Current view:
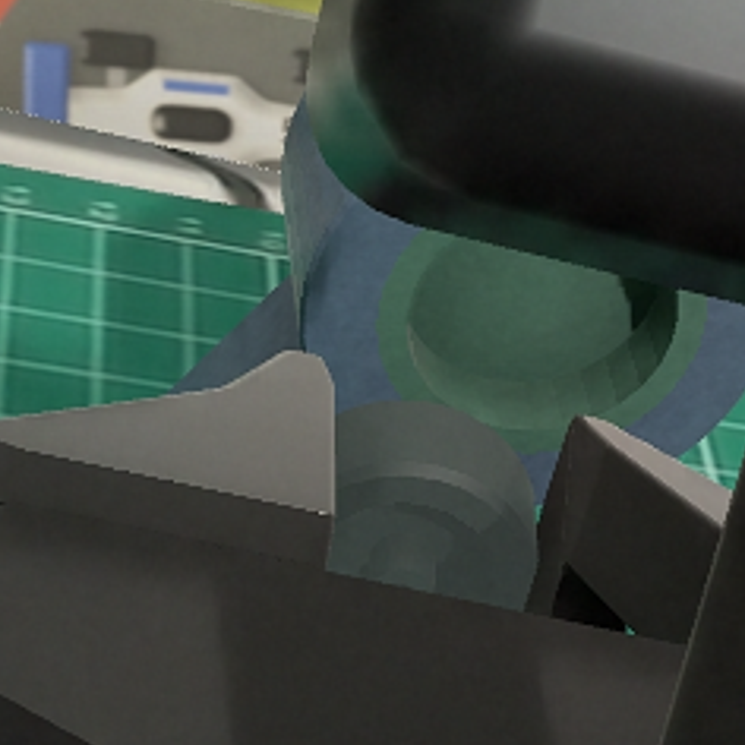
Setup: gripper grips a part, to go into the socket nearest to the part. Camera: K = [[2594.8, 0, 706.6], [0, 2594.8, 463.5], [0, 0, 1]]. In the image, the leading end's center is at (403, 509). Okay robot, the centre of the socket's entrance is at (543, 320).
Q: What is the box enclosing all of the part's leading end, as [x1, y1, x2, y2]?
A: [270, 394, 535, 618]
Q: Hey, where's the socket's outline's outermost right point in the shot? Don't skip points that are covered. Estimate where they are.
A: (678, 292)
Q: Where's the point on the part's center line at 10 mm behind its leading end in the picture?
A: (402, 577)
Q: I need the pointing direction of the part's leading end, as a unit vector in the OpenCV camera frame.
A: [-0.09, -0.51, 0.85]
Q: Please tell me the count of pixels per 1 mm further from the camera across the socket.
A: 9.4
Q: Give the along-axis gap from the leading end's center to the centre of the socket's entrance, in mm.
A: 21 mm
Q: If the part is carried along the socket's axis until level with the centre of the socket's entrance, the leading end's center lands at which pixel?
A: (378, 358)
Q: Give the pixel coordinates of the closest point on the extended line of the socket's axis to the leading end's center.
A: (581, 467)
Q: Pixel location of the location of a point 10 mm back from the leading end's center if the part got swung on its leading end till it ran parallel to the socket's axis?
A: (417, 589)
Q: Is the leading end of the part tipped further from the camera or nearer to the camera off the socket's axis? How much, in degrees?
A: further, 8°
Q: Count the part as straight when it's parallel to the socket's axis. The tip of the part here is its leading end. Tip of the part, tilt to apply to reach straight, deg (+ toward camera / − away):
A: 8°
